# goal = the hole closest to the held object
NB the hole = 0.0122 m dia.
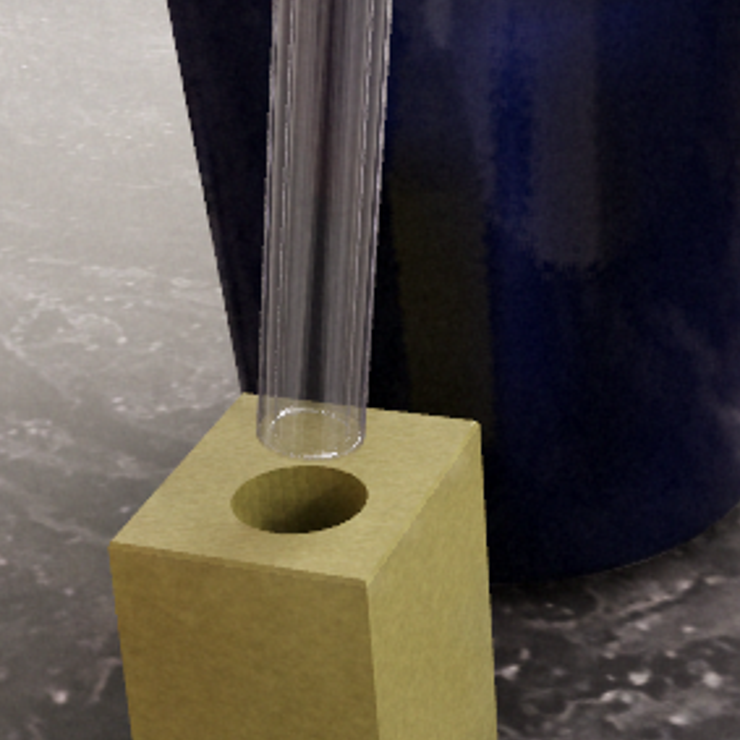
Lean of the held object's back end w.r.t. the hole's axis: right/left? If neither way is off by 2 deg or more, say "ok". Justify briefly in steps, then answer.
Leading end at (310, 434)
30 mm back along its center line: (326, 111)
If it were straight, that would be at (281, 106)
The difference has a component of 44.2 px right
At about 12.44 px/mm, that's 44.2 / 12.44 = 3.6 mm
Its back end leans asin(3.6 / 30) = 7° that way, so its leading end points left
=> right

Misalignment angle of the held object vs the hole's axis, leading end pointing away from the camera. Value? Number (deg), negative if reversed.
+3

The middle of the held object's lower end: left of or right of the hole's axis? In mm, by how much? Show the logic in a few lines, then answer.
Leading end at (310, 434), hole at (299, 498)
Gap along the axis ≈ 8.6 mm
Pushed straight in, it lands at (318, 522)
Its miss has a component of 16.7 px right
Scale that way ≈ 11.4 px/mm
Offset = 16.7 / 11.4 = 1.5 mm
=> 1.5 mm right

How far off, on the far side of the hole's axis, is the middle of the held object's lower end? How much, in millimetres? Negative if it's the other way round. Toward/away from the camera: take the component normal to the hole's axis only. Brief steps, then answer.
Leading end at (310, 434), hole at (299, 498)
Gap along the axis ≈ 8.6 mm
Pushed straight in, it lands at (318, 522)
Its miss has a component of 24.7 px towards the camera
Scale that way ≈ 5.67 px/mm
Offset = 24.7 / 5.67 = 4.4 mm
=> -4.4

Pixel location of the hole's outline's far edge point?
(296, 465)

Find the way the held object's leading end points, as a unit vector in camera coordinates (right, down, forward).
[-0.02, 0.90, 0.44]
